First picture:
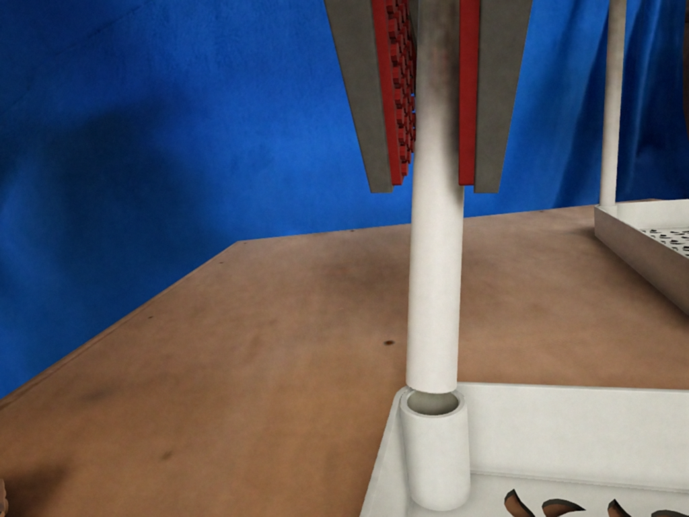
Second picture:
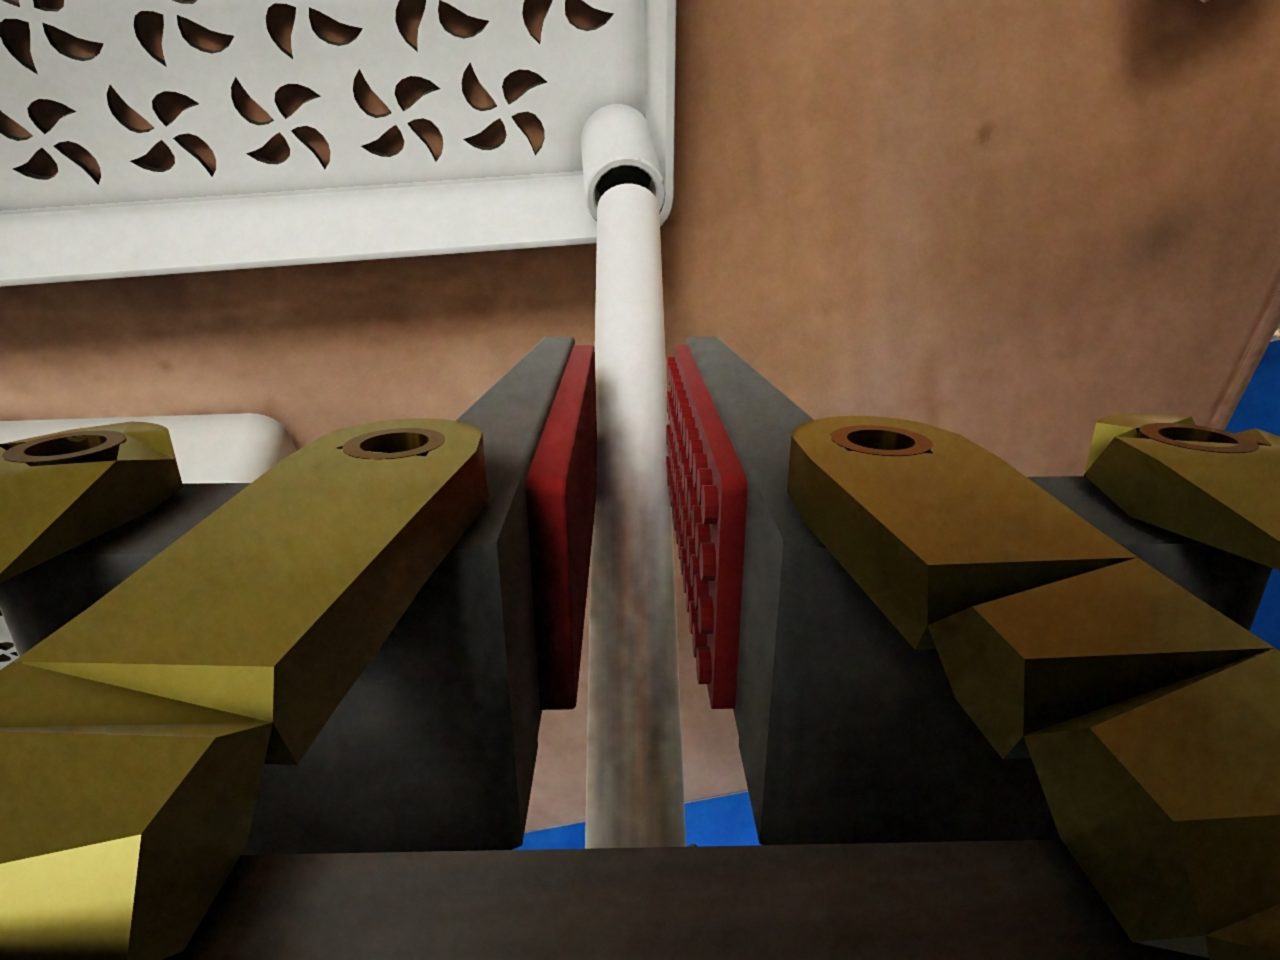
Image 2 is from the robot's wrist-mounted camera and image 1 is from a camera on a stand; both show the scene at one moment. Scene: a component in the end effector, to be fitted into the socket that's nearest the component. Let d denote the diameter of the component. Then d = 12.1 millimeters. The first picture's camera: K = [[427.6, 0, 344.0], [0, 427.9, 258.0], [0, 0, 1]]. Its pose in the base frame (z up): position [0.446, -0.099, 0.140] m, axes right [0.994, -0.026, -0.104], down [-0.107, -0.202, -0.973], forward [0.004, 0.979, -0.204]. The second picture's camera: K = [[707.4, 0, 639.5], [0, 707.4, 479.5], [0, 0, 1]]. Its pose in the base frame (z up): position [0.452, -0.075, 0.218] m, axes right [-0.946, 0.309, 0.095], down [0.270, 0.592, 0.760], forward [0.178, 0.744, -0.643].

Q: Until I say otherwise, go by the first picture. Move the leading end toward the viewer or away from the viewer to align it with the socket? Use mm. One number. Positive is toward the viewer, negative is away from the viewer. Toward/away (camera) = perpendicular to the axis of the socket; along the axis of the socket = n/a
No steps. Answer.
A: 0.5
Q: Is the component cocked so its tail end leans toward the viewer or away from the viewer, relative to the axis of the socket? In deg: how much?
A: 10.6° away
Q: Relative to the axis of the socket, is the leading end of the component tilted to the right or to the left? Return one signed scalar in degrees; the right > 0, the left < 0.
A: -5.9
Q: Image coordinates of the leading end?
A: (430, 385)
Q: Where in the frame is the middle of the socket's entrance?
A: (432, 400)
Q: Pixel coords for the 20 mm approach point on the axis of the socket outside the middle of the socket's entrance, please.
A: (427, 323)
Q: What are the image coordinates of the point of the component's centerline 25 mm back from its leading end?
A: (434, 283)
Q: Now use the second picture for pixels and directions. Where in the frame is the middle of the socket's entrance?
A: (625, 196)
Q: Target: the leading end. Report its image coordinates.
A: (628, 208)
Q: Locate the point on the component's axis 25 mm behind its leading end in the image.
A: (629, 304)
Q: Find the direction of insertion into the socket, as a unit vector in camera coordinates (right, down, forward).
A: [-0.10, -0.76, 0.64]
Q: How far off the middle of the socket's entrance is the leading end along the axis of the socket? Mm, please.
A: 3.8 mm
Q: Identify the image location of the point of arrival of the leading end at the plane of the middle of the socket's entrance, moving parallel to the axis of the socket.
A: (626, 199)
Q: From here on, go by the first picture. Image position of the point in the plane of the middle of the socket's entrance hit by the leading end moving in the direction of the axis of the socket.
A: (431, 399)
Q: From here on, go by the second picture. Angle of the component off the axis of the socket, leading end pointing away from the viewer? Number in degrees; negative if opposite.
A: -10.5
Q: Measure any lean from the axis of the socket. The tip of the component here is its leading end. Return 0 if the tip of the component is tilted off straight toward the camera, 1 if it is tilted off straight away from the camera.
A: 0
